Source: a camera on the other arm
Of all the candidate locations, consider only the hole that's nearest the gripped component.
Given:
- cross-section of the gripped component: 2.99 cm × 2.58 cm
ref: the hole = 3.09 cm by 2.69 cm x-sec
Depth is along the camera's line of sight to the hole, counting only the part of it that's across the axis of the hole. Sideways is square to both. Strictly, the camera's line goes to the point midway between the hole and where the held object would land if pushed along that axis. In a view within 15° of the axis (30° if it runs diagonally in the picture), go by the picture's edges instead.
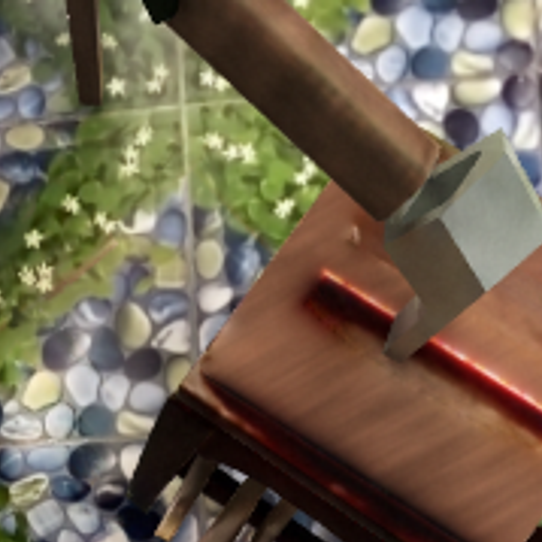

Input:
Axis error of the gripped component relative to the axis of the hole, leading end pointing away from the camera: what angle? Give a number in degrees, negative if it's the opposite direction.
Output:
-9
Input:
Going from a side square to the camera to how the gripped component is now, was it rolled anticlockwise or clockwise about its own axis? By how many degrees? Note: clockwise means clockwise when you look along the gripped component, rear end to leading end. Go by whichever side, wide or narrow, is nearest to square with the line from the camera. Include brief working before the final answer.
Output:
Across its leading end, its midline runs from (390, 210) to (435, 166)
Square to the camera, that would run from (389, 215) to (436, 162)
So it's rolled about 27° clockwise
Answer: clockwise, 27°
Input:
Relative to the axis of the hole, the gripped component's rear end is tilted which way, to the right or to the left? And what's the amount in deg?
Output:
left, 10°
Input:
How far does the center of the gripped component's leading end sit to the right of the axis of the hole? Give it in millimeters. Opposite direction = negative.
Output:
-7.4
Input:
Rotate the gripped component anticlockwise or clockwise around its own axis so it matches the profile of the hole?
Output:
clockwise
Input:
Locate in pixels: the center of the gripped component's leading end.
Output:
(412, 189)
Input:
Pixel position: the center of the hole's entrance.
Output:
(438, 189)
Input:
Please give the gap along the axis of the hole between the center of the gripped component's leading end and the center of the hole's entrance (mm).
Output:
8.4 mm
